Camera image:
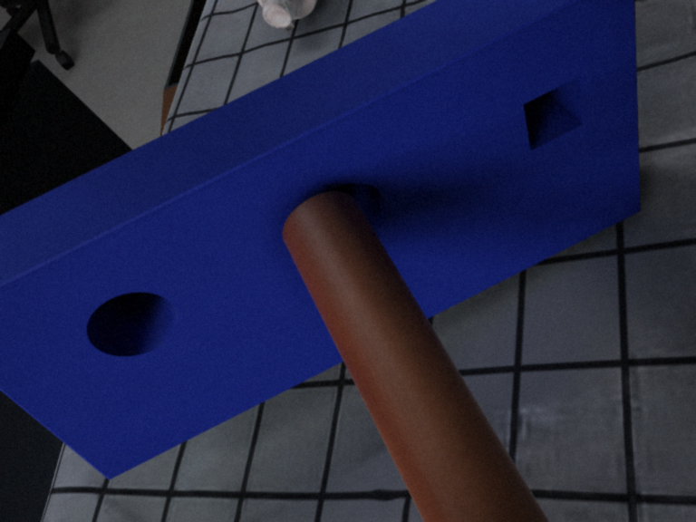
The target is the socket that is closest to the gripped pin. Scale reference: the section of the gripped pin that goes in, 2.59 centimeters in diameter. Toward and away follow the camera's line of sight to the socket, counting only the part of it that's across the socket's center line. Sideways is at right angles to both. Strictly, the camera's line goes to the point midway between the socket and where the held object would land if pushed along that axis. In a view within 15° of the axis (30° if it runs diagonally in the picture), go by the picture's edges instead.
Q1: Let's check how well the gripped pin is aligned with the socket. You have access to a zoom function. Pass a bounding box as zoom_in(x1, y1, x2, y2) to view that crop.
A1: zoom_in(180, 60, 560, 440)
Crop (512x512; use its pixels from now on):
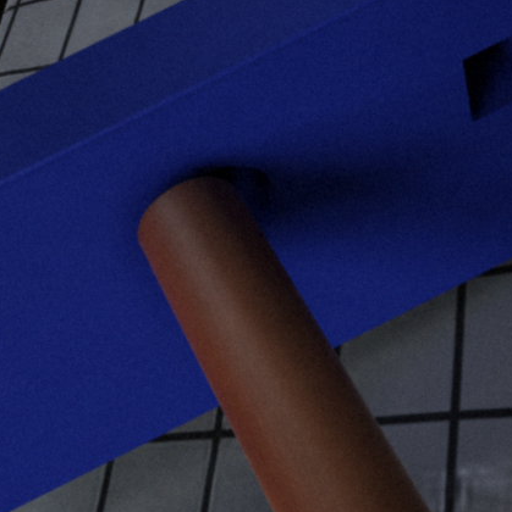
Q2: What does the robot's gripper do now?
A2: Swing the gripped pin's rear end 8° towards the camera, pivoting on its leading end. Shift the gripped pin 7 mm right and 8 mm away from the camera. Then guide it straight in.
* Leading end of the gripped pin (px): [188, 216]
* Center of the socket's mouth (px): [222, 214]
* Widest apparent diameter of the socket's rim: 118 px
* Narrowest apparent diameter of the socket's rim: 85 px
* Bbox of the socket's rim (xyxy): [166, 165, 277, 260]
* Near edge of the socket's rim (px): [201, 174]
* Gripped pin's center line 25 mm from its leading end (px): [230, 293]
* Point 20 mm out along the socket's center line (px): [252, 267]
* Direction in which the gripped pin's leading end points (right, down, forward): [-0.40, -0.71, 0.58]
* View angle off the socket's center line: 44°
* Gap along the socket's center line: 3 mm
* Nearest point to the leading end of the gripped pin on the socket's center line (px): [227, 221]
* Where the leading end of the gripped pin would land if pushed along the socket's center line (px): [184, 208]
